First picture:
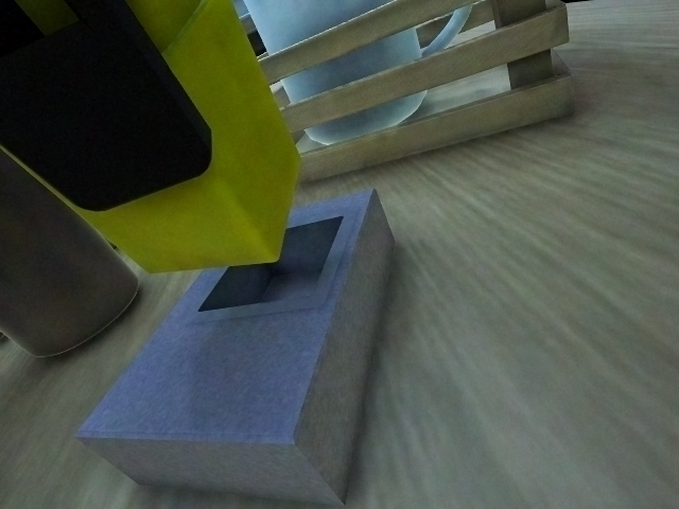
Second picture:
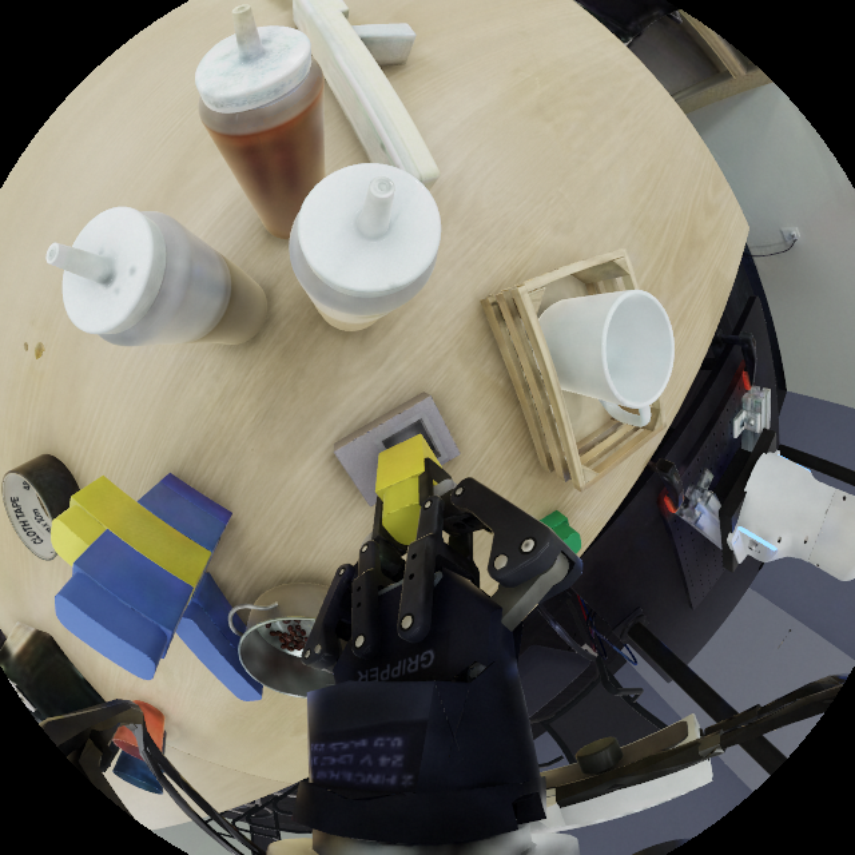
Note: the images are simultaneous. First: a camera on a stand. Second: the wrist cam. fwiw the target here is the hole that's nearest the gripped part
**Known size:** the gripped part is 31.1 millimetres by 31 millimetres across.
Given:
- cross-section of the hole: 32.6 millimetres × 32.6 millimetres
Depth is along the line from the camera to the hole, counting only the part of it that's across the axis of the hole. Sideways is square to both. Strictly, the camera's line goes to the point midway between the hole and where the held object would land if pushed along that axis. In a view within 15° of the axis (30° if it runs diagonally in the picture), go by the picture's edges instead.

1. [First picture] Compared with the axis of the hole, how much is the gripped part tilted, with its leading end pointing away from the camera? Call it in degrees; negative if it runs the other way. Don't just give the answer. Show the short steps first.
If it were straight, the gripped part would be seen about 72° from end-on
It's seen about 54° from end-on
Its tail end leans 72 - 54 = 18° towards the camera, so its leading end points away from the camera
Answer: 18

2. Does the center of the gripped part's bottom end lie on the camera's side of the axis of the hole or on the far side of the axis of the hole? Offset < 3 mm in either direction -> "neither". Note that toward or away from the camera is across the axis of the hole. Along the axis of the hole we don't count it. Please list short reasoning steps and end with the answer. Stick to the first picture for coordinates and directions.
The first picture: leading end at (228,212), hole at (274,260)
The second picture: leading end at (411,461), hole at (412,448)
Let g be the gap along the axis, d the offset away from the first picture's camera, and s the offset to the right in the first picture
s ≈ -3.5 mm
In the first picture it looks 14.9 mm out along the axis: 0.89 g + 0.45 d + 0.01 s = 14.9
In the second picture it looks -5.1 mm across the axis (right is positive): 0.84 d + 0.55 s = -5.1
Solving: g = 18.7 mm, d = -3.8 mm
Answer: Camera's side

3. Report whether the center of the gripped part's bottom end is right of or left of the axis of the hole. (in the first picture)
Left

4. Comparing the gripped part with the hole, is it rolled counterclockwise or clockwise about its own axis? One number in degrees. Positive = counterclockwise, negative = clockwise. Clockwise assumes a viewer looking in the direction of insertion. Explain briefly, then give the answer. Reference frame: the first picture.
Across its leading end, its midline runs from (171,219) to (291,203)
Matched to the hole, that would run from (172,217) to (290,205)
So it's rolled about 2° counterclockwise
Answer: 2
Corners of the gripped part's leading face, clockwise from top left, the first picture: (191,175), (301,156), (278,261), (146,274)
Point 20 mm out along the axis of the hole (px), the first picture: (236,195)
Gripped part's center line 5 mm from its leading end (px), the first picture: (217,196)
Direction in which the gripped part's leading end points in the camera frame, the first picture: [0.27, 0.59, 0.76]
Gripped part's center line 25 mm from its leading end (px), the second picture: (411,485)
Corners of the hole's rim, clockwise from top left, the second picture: (380,441), (421,418), (441,455), (402,478)
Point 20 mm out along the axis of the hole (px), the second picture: (418,458)
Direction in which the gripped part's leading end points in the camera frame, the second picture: [-0.06, -0.50, 0.86]
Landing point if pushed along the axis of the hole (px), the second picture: (405,452)
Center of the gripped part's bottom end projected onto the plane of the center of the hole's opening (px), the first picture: (266,273)
